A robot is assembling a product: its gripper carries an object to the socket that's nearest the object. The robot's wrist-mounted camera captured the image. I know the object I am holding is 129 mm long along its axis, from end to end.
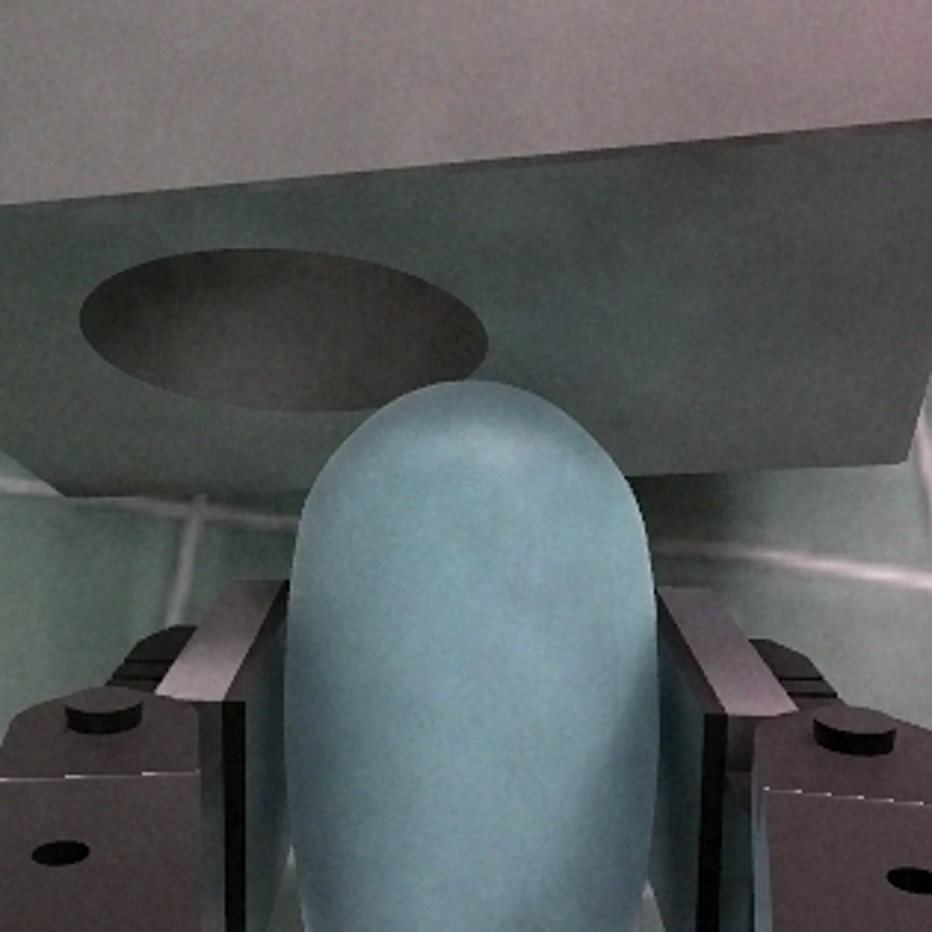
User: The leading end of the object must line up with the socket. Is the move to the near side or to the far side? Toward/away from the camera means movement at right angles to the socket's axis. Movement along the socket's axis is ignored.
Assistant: near side

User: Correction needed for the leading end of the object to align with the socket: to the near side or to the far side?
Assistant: near side

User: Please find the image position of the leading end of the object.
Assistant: (470, 390)

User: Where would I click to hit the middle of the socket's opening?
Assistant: (284, 341)

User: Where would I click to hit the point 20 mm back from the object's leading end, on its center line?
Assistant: (470, 605)

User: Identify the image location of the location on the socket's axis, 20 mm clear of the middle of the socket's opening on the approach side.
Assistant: (270, 553)

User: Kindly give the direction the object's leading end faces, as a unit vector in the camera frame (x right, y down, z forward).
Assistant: [0.02, -0.93, 0.36]

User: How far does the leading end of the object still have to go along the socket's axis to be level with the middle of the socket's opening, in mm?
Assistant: 3 mm

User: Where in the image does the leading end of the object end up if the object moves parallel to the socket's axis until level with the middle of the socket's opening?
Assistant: (470, 358)

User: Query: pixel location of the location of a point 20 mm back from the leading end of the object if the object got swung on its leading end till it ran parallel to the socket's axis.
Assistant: (466, 604)
